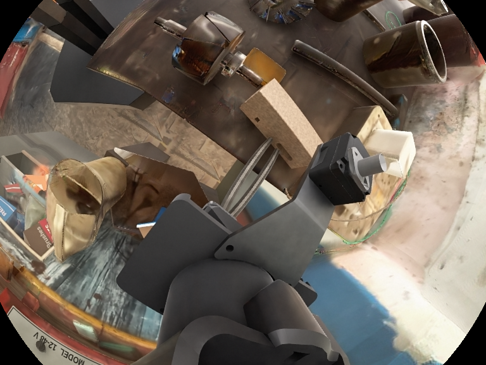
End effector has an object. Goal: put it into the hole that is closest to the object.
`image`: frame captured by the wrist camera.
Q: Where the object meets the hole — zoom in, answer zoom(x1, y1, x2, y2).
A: zoom(170, 80, 300, 210)
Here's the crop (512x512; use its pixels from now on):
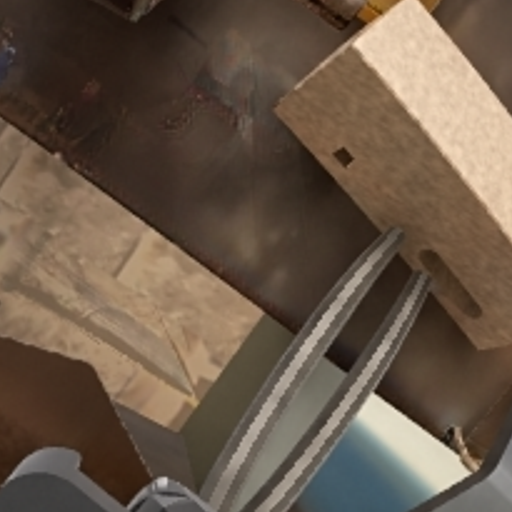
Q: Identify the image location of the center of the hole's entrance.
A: [450, 284]
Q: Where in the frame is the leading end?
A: [410, 256]
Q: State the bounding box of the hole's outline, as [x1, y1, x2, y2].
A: [418, 249, 482, 318]
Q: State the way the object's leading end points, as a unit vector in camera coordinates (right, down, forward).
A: [0.52, -0.74, 0.43]
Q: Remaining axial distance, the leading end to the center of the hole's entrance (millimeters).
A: 2.5 mm
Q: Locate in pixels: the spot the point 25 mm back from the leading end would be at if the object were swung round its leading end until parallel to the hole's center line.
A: [372, 307]
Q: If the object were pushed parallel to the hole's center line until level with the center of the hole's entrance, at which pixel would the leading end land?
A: [413, 251]
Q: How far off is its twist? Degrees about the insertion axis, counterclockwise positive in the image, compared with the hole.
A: -12
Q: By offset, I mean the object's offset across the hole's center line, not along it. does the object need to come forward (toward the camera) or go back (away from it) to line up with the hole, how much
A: back, 3.1 mm
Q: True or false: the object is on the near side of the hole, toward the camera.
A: True
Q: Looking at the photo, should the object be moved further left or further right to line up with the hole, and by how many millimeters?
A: Further right, 16.3 mm
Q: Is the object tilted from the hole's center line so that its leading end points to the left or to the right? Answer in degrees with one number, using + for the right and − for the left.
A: -1
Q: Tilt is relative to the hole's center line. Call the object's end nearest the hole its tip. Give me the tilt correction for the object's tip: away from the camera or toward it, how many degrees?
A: Toward the camera, 2°
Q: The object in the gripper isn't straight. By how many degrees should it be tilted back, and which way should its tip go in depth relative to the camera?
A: 2°, tip toward the camera
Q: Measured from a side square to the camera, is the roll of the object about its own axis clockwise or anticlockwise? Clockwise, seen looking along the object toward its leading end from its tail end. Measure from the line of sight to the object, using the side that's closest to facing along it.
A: Clockwise
